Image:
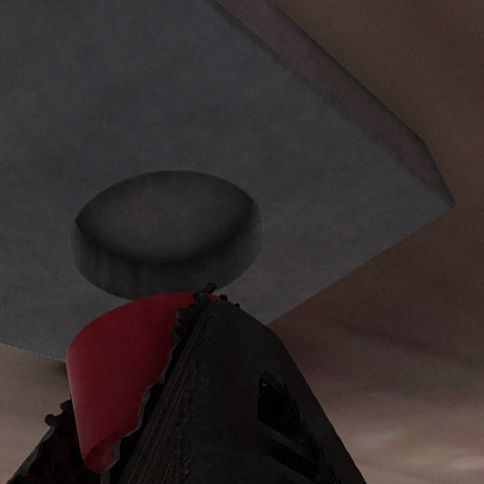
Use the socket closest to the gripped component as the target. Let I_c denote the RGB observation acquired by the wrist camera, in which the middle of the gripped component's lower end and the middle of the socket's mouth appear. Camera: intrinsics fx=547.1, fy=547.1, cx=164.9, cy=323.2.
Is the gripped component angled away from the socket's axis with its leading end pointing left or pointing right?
Left
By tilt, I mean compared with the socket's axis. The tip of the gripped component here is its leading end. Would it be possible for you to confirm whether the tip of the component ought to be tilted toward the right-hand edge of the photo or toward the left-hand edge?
It ought to be tilted toward the right-hand edge.
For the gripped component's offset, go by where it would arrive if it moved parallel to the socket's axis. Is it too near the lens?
No
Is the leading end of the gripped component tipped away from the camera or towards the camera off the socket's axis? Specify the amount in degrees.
Towards, 4°
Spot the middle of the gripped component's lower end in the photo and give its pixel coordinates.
(155, 343)
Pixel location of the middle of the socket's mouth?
(167, 246)
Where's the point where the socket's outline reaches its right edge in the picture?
(264, 237)
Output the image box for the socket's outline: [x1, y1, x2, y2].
[69, 170, 265, 302]
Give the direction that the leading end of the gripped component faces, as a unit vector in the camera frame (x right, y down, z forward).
[-0.24, -0.84, 0.48]
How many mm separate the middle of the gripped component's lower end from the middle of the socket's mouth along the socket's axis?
20 mm
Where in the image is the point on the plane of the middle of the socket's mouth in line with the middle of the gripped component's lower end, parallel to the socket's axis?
(148, 254)
